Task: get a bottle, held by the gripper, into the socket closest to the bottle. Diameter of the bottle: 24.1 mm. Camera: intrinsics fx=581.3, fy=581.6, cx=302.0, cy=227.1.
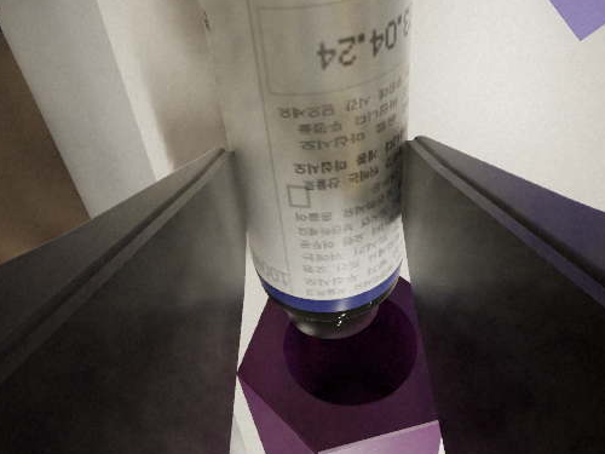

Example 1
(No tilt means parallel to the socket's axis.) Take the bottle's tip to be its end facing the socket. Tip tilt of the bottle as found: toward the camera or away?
As found, the tip is tilted 6° toward the camera.
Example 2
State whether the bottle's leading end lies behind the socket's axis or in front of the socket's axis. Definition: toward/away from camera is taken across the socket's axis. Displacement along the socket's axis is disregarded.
in front
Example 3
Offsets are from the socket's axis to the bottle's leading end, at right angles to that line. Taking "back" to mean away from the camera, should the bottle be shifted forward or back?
back
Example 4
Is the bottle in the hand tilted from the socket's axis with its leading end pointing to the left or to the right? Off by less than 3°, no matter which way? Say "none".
none
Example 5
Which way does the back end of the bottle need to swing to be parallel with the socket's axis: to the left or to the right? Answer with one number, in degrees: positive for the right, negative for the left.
-1
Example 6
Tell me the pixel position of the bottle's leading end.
[332, 302]
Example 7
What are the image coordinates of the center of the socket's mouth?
[349, 342]
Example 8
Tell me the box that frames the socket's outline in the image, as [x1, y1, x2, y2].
[283, 289, 417, 405]
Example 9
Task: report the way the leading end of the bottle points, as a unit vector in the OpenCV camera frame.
[0.09, 0.76, 0.65]
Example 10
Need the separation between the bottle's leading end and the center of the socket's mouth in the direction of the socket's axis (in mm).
15.9 mm
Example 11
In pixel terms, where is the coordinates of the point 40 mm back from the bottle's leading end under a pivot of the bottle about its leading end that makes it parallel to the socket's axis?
[311, 109]
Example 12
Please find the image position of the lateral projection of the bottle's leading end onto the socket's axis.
[345, 293]
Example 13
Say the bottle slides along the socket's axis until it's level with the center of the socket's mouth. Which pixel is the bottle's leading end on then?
[337, 351]
